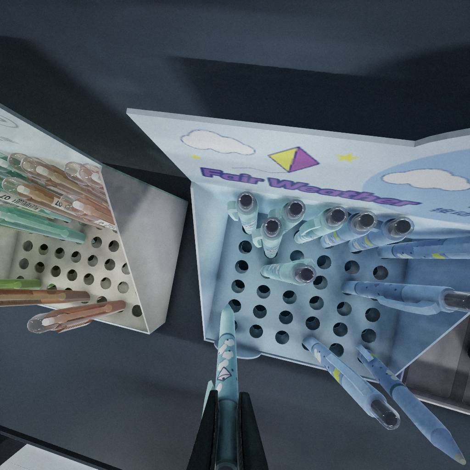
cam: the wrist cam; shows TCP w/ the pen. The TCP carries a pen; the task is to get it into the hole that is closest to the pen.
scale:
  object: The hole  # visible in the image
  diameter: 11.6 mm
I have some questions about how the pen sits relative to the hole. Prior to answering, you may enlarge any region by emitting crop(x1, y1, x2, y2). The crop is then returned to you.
crop(180, 250, 280, 350)
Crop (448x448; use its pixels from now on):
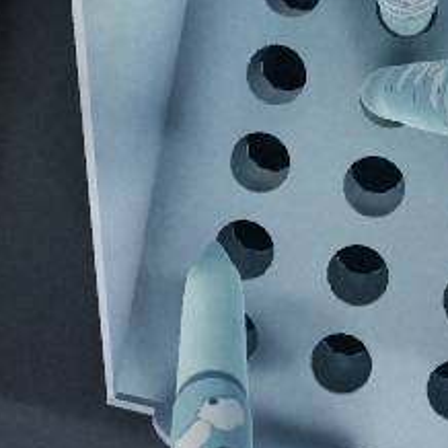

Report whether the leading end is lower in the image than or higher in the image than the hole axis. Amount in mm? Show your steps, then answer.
Leading end at (214, 246), hole at (243, 250)
Gap along the axis ≈ 10.9 mm
Pushed straight in, it lands at (224, 232)
Its miss has a component of 16.7 px toward the top of the picture
Scale that way ≈ 5.23 px/mm
Offset = 16.7 / 5.23 = 3.2 mm
Answer: 3.2 mm higher

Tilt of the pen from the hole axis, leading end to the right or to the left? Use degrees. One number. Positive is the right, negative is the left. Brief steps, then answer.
Leading end at (214, 246)
50 mm back along its center line: (211, 403)
If it were straight, that would be at (148, 331)
The difference has a component of 60.3 px to the right
At about 6.91 px/mm, that's 60.3 / 6.91 = 8.7 mm
Its rear end leans asin(8.7 / 50) = 10° that way, so its leading end points to the left
Answer: -10

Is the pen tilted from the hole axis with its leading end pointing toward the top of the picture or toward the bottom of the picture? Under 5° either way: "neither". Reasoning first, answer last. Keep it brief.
Leading end at (214, 246)
50 mm back along its center line: (211, 403)
If it were straight, that would be at (148, 331)
The difference has a component of 72.7 px toward the bottom of the picture
At about 7.1 px/mm, that's 72.7 / 7.1 = 10.2 mm
Its rear end leans asin(10.2 / 50) = 12° that way, so its leading end points toward the top of the picture
Answer: Up

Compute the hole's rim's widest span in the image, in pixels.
62

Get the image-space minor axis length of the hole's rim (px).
59

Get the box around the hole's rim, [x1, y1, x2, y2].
[214, 219, 274, 280]

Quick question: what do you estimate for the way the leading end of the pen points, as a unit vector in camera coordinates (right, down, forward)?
[-0.02, -0.19, 0.98]

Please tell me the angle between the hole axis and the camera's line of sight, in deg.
17

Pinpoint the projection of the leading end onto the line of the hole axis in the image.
(234, 264)

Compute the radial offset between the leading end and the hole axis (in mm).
4.9

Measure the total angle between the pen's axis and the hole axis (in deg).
16
